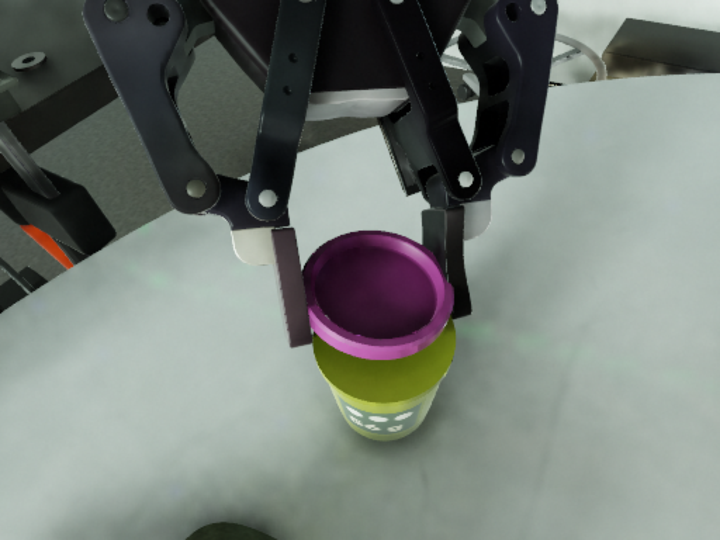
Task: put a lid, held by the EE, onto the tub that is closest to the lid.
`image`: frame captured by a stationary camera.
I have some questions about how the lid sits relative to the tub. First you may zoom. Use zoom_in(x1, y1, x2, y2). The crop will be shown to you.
zoom_in(240, 170, 500, 430)
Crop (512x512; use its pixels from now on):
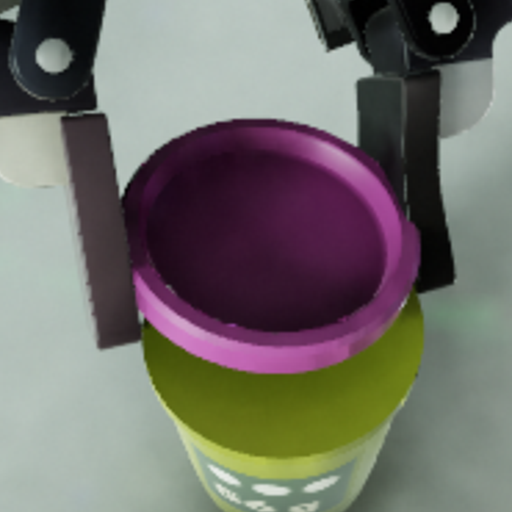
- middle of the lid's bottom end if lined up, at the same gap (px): [279, 305]
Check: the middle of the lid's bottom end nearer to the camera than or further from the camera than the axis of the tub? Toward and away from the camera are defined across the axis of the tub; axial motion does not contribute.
further
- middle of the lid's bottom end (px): [265, 244]
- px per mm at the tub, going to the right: 6.0
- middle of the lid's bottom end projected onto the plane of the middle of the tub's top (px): [267, 261]
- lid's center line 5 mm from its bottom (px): [268, 225]
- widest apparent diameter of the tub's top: 282 px
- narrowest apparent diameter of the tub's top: 247 px
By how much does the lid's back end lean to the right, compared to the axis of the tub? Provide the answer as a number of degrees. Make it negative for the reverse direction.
9
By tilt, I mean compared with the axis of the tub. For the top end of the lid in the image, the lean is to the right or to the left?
right
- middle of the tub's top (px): [281, 321]
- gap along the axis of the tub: 5.2 mm
